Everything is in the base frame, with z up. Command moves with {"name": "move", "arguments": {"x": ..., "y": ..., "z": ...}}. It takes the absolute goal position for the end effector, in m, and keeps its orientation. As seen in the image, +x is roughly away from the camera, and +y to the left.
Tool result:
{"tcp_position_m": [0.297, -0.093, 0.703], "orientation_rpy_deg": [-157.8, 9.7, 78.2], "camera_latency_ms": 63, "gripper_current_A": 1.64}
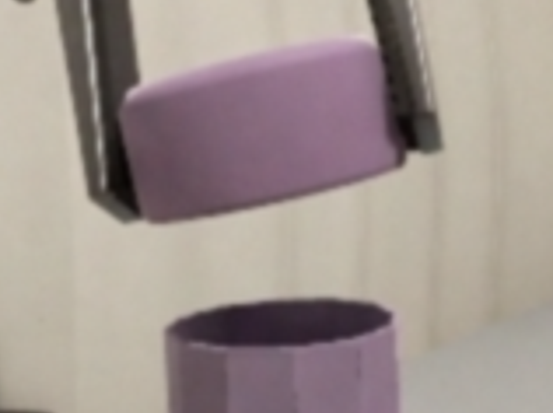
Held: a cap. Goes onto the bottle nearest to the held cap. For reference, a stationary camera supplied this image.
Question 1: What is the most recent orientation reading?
[-157.8, 9.7, 78.2]
